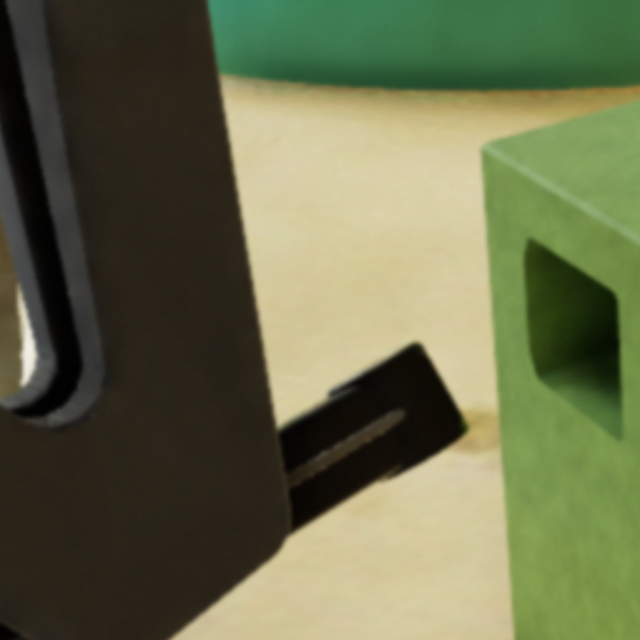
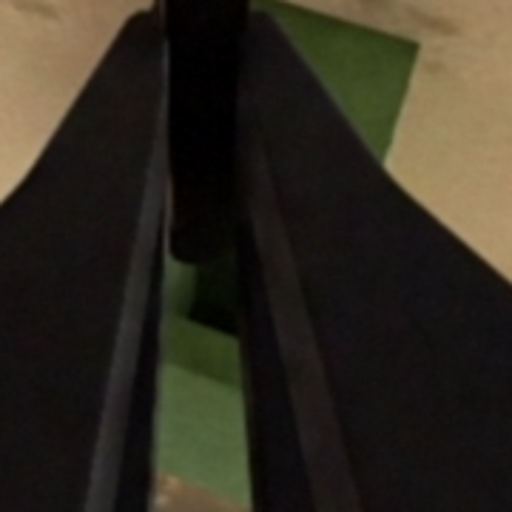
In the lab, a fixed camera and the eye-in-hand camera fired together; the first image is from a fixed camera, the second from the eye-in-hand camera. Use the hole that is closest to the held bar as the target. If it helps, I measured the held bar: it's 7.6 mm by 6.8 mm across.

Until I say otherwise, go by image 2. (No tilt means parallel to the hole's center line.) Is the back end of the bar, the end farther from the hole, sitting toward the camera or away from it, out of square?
Away from it
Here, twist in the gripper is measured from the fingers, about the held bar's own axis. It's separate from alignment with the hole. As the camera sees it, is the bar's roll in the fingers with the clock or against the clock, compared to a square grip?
against the clock
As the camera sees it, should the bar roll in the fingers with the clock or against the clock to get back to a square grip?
with the clock
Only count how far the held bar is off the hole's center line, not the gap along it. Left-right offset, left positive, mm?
3.0 mm
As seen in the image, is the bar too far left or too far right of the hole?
Too far left
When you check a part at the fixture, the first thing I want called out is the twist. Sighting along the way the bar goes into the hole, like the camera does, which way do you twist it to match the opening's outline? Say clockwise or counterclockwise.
clockwise
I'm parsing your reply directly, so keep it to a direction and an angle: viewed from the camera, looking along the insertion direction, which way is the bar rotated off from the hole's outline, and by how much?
counterclockwise 33°
